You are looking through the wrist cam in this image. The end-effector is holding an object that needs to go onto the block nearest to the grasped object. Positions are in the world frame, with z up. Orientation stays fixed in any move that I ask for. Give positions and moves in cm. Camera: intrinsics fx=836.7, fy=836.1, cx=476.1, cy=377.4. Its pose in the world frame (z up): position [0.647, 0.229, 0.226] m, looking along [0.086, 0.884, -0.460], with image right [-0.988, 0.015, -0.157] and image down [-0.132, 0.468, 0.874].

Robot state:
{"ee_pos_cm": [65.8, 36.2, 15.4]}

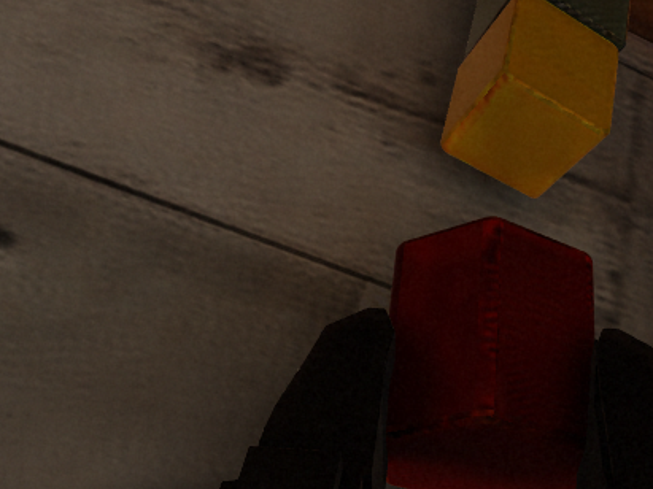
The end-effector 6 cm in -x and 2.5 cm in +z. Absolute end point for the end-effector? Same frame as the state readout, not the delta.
[59.8, 36.2, 17.9]
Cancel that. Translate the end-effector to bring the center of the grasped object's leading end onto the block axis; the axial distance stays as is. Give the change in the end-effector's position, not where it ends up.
[0.0, 0.5, 0.0]
